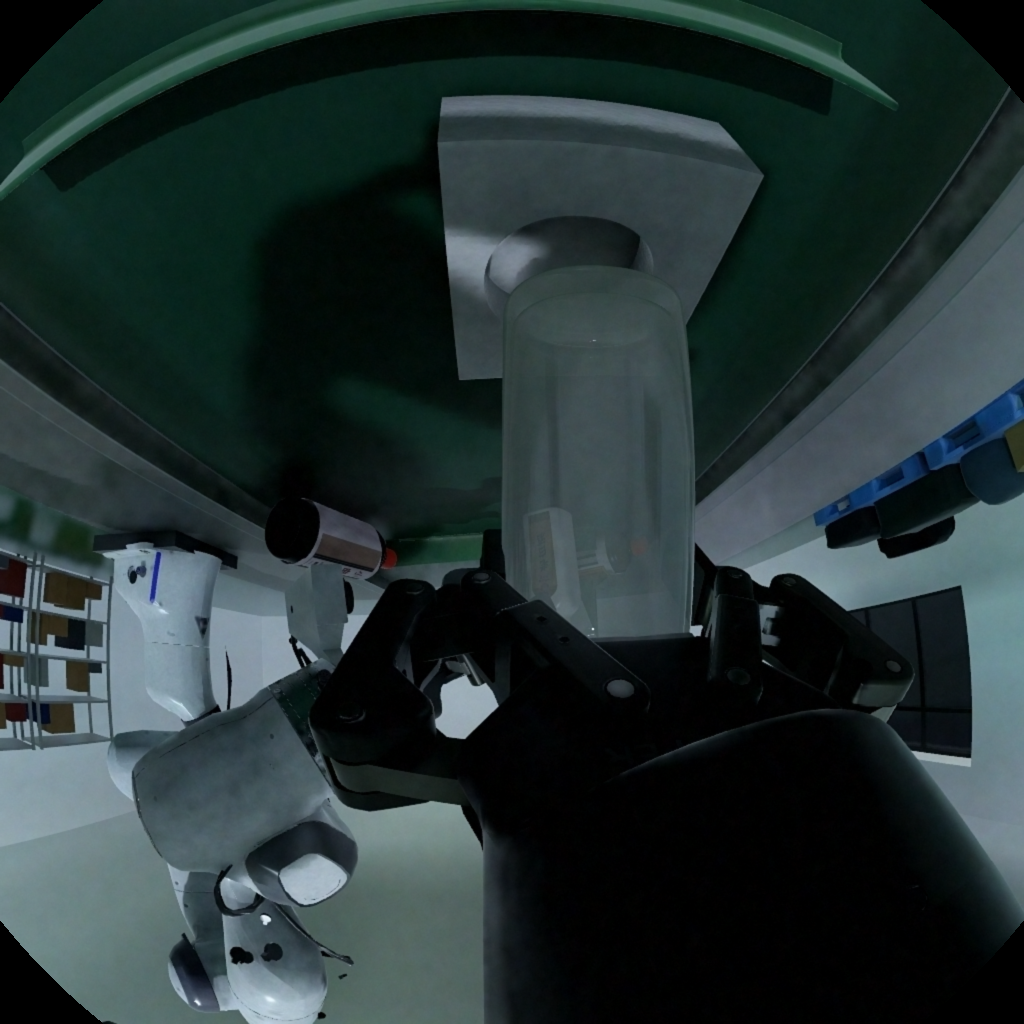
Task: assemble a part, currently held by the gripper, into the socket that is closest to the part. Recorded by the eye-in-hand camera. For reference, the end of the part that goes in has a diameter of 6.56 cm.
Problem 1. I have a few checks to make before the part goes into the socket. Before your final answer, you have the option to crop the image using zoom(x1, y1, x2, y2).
zoom(340, 30, 910, 600)
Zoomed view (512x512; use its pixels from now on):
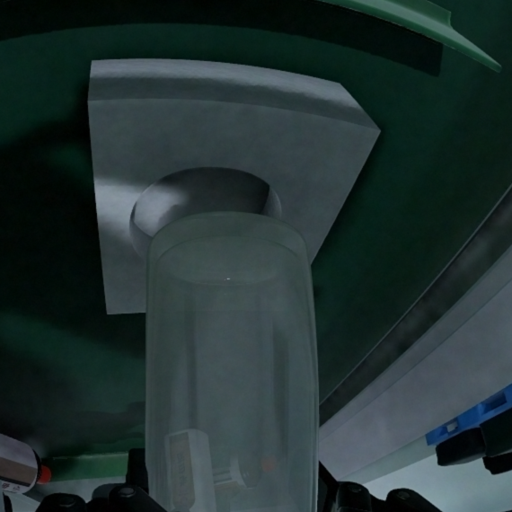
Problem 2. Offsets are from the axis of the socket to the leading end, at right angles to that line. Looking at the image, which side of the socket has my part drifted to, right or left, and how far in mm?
Right, 6 mm
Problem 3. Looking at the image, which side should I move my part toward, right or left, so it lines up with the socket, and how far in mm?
Left, 6 mm
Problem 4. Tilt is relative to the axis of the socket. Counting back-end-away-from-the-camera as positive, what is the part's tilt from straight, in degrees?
15.8 degrees
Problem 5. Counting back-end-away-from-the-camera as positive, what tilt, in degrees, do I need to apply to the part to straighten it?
-15.8 degrees
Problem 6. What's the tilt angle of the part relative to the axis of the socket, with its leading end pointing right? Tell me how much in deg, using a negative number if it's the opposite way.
+9.0
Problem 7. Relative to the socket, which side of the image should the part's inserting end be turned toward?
Left
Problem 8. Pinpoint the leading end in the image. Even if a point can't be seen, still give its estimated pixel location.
(226, 247)
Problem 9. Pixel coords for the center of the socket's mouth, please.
(206, 226)
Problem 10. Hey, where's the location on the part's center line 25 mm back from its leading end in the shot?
(229, 303)
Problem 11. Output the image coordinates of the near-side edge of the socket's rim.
(189, 167)
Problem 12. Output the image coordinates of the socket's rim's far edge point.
(217, 273)
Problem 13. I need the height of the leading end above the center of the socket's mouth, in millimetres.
14
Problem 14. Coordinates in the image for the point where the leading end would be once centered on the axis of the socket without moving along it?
(211, 250)
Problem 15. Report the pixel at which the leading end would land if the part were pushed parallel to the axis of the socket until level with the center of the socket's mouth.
(220, 224)
